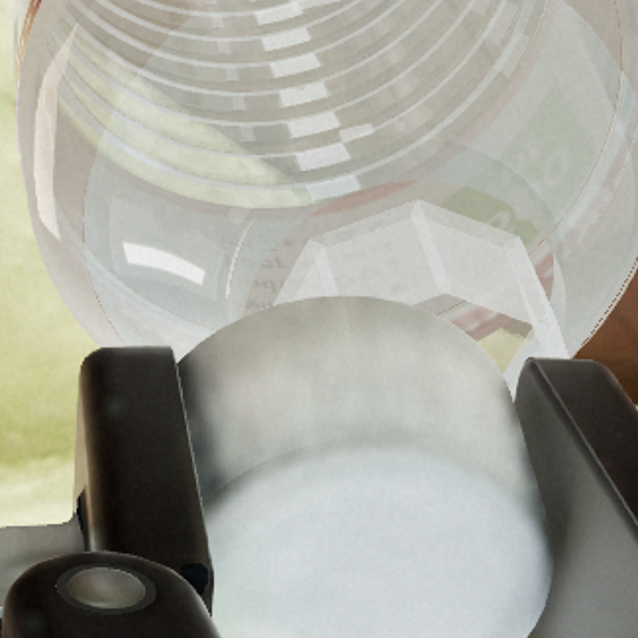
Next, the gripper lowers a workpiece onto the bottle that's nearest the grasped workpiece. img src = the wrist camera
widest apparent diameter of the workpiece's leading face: 383 px
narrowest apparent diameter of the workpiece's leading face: 291 px
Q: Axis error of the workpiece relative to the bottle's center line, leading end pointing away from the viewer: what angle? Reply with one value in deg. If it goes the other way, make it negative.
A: -5
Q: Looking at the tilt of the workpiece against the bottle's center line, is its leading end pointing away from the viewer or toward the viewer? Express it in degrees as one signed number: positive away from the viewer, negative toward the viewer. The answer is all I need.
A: -5
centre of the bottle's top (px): [433, 410]
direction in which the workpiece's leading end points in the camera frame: [-0.01, -0.58, 0.81]
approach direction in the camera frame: [-0.01, -0.51, 0.86]
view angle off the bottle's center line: 35°
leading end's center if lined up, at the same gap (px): [442, 437]
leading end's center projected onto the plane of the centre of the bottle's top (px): [318, 421]
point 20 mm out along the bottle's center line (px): [484, 561]
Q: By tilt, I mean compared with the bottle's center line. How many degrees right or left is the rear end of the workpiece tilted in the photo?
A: 2° left.
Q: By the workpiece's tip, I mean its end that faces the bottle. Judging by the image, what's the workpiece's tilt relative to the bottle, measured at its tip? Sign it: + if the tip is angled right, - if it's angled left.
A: 2°
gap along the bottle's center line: 3.9 mm
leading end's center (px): [325, 448]
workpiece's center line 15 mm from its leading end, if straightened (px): [353, 564]
